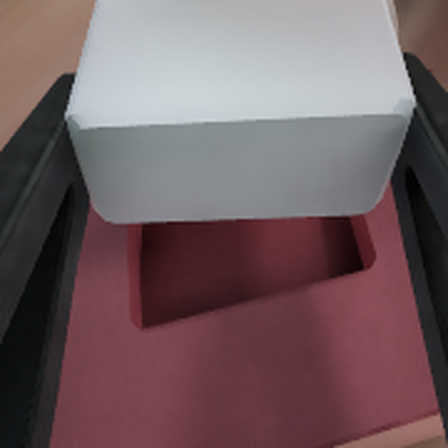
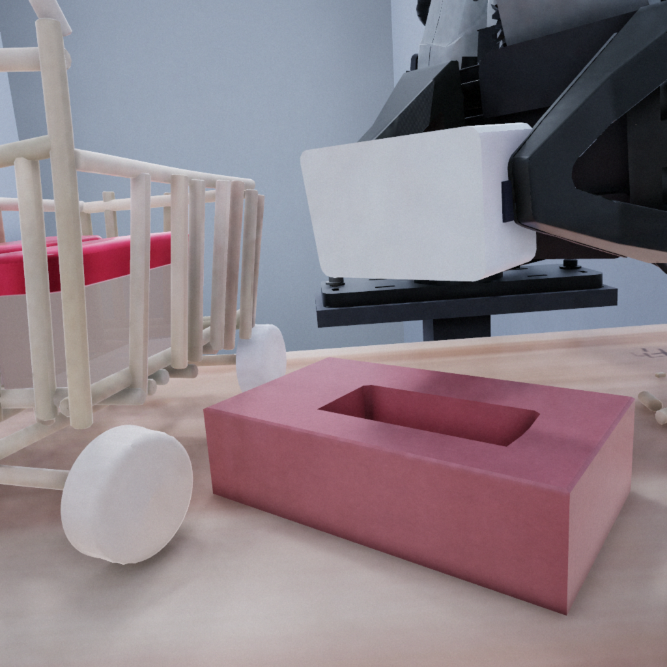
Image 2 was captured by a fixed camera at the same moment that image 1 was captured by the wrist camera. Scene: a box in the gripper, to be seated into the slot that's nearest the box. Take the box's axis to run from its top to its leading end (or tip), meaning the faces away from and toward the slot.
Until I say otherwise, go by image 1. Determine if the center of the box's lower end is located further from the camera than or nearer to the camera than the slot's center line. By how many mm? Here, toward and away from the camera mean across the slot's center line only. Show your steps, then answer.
Image 1: leading end at (241, 151), slot at (247, 227)
Image 2: leading end at (421, 271), slot at (426, 410)
Let g be the gap along the axis, d the offset away from image 1's camera, and s the offset to the right in image 1
s ≈ 0.2 mm
In image 1 it looks 10.9 mm out along the axis: 0.31 g + 0.95 d = 10.9
In image 2 it looks 33.5 mm out along the axis: 0.94 g - 0.29 d + 0.19 s = 33.5
Solving: g = 35.6 mm, d = -0.1 mm
Answer: 0.1 mm nearer

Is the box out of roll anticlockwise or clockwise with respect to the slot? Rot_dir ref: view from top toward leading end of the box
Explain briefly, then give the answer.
Across its leading end, its midline runs from (117, 157) to (365, 145)
Matched to the slot, that would run from (115, 179) to (359, 125)
So it's rolled about 9° clockwise
Answer: clockwise

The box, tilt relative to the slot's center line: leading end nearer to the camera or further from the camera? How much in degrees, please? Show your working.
If it were straight, the box would be seen about 23° from end-on
It's seen about 27° from end-on
Its top leans 27 - 23 = 4° further from the camera, so its leading end points nearer to the camera
Answer: 4° nearer

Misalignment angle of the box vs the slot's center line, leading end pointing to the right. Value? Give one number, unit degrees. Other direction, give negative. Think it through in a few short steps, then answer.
Leading end at (241, 151)
30 mm back along its center line: (234, 49)
If it were straight, that would be at (233, 60)
The difference has a component of 1.6 px to the right
At about 6.3 px/mm, that's 1.6 / 6.3 = 0.3 mm
Its top leans asin(0.3 / 30) = 1° that way, so its leading end points to the left
Answer: -1
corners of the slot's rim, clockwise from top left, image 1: (128, 192), (342, 142), (379, 266), (127, 333)
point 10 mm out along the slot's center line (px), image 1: (245, 208)
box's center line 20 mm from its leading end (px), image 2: (415, 187)
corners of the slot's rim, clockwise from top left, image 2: (317, 409), (366, 384), (545, 412), (509, 447)
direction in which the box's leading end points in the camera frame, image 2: [0.11, 0.96, 0.26]
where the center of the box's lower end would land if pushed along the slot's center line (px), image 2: (426, 410)
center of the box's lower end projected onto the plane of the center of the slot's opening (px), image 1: (248, 227)

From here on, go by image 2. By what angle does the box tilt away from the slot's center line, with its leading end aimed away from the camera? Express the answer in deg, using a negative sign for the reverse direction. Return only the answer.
3
